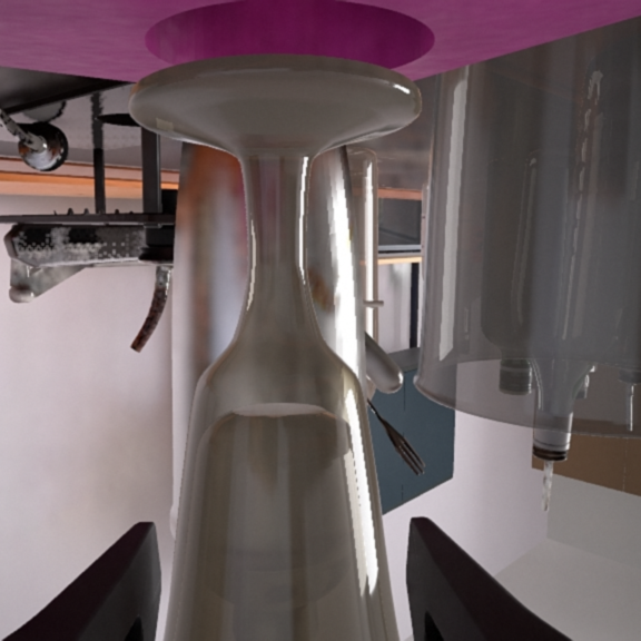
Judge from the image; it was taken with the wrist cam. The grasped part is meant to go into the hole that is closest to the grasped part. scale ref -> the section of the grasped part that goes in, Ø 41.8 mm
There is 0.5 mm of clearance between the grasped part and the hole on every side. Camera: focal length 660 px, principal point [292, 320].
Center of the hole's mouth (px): [289, 48]
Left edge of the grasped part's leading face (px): [131, 103]
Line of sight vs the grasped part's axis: 75.0°
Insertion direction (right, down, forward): [0.00, -0.99, -0.13]
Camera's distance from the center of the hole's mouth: 10.8 cm
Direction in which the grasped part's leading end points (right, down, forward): [-0.01, -1.00, -0.06]
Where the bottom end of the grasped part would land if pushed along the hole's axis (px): [275, 39]
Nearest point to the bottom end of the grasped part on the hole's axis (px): [289, 108]
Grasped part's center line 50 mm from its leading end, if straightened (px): [277, 435]
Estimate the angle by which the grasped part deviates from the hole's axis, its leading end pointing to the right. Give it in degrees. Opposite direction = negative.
-0.4
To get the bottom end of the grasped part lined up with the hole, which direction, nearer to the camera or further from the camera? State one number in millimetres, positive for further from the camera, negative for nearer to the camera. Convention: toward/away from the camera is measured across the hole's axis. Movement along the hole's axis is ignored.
4.6
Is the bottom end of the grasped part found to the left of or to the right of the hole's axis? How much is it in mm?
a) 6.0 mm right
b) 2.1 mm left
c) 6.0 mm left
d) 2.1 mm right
b
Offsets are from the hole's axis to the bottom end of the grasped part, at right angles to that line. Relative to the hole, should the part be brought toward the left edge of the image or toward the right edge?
It should be brought toward the right edge.
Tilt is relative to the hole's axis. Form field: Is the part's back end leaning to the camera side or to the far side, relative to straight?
The back end leans 4.2° to the camera side.
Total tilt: 4.3°
